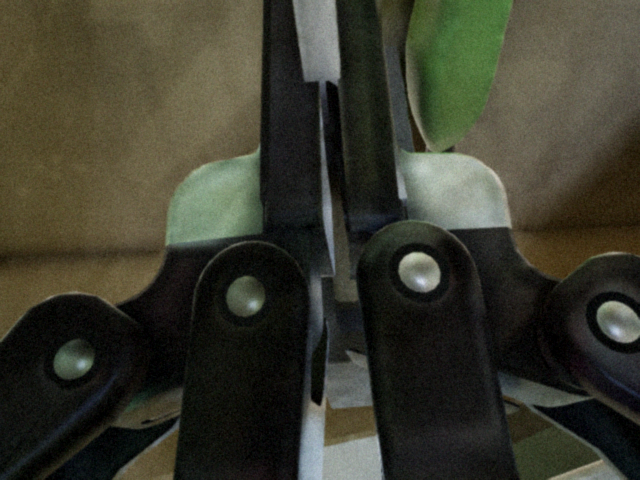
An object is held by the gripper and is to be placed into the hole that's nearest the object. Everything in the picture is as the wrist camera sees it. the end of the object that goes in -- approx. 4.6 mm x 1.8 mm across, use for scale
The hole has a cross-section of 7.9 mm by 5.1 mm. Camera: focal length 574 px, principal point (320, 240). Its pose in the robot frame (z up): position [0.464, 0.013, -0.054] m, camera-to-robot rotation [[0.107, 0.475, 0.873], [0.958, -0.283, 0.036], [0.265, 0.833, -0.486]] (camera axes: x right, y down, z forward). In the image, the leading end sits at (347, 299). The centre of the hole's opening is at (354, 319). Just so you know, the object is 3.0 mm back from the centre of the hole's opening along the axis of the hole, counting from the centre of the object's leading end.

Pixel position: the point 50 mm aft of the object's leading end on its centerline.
(326, 107)
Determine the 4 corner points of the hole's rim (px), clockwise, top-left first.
(334, 309), (372, 306), (374, 329), (335, 333)
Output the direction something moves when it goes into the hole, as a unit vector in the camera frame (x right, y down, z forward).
[0.12, 0.47, 0.87]
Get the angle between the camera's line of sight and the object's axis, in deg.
30°
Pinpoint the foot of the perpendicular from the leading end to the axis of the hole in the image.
(353, 314)
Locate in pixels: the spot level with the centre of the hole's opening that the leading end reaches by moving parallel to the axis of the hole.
(348, 304)
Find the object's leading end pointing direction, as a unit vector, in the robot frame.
[0.99, -0.05, 0.12]
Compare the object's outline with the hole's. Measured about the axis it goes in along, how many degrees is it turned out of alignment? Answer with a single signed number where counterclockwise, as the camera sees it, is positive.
-5 degrees
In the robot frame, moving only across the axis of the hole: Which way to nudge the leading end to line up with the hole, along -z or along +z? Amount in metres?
+z, 0.0035 m
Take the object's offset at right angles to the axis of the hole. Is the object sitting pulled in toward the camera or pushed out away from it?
Pushed out away from the camera, 3.5 mm.
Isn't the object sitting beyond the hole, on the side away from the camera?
Yes
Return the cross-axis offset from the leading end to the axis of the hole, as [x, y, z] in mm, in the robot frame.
[0.0, 0.2, 3.5]
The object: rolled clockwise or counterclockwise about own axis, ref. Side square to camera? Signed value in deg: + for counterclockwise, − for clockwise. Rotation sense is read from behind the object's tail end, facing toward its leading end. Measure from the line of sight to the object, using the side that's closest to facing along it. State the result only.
-6
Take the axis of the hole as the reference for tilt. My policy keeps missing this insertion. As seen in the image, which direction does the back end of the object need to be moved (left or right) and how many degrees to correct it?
Left, 2 degrees
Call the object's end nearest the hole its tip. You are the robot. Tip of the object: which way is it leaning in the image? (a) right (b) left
b
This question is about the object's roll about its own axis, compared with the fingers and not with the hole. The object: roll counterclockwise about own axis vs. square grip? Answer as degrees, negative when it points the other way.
-4
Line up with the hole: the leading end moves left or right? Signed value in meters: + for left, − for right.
-0.0006
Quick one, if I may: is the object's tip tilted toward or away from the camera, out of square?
Toward
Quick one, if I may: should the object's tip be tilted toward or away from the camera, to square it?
Away
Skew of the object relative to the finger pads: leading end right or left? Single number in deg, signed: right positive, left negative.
0
